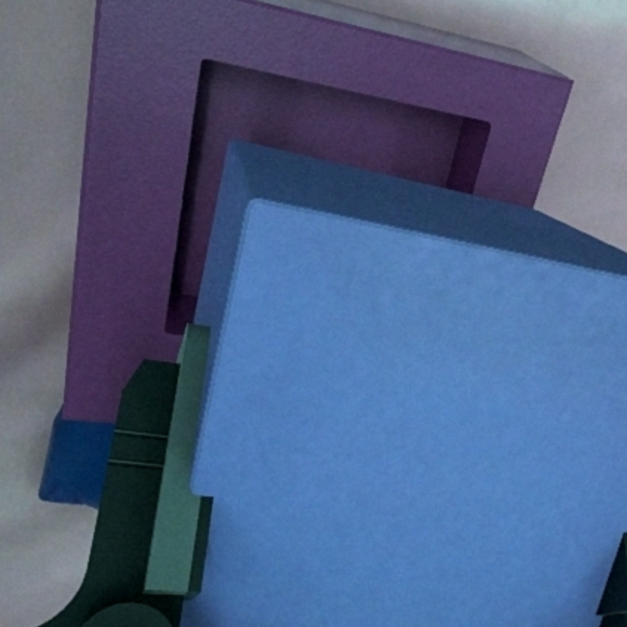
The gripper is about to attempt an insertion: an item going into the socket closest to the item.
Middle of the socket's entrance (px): (327,229)
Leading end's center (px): (359,328)
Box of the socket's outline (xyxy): [163, 57, 494, 363]
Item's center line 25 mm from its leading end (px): (382,369)
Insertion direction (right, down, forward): [-0.24, -0.45, 0.86]
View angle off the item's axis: 22°
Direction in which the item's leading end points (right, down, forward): [-0.29, -0.29, 0.91]
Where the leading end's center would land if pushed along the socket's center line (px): (340,262)
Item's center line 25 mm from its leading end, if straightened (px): (377,389)
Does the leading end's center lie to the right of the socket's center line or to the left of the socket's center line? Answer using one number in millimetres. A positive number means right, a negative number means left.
0.9
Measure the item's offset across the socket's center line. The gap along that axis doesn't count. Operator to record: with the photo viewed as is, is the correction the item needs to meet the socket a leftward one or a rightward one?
Leftward
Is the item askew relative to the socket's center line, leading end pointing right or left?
Left
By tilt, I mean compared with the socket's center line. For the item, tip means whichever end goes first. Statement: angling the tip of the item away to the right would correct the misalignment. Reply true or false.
true
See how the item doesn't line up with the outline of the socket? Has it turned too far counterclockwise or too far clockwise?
clockwise
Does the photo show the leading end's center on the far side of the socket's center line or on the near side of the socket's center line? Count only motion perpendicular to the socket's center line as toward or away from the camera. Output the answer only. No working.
Far side
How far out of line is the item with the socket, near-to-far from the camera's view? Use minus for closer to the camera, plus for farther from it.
+10.0 mm
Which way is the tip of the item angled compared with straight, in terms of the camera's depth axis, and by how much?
Away from the camera, 9°
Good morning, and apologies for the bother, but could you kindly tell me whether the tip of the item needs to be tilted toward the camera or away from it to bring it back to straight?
Toward
